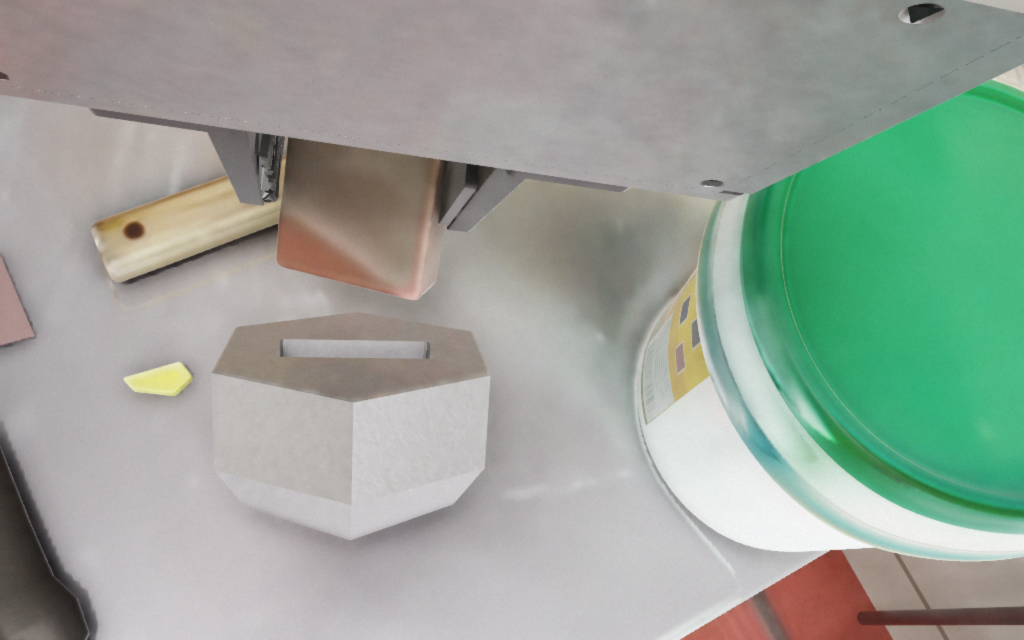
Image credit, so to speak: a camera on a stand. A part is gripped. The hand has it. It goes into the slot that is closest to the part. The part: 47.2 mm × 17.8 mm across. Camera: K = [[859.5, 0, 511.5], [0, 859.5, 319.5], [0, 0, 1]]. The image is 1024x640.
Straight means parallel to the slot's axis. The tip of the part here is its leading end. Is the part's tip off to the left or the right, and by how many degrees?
The left, 5°
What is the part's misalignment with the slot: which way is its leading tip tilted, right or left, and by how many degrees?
Left, 5 degrees
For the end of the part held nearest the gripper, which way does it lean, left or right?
right
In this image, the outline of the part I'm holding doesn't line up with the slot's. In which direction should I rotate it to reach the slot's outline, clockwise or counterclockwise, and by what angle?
Counterclockwise, 22°.
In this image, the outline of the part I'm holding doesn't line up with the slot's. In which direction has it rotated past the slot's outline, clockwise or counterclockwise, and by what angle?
Clockwise, 22°.
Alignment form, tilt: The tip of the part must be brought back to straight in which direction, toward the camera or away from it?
The tip must be brought back 9° toward the camera.
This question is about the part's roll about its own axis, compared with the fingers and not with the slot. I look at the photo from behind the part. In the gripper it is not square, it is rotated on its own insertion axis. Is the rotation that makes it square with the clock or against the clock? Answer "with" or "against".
against
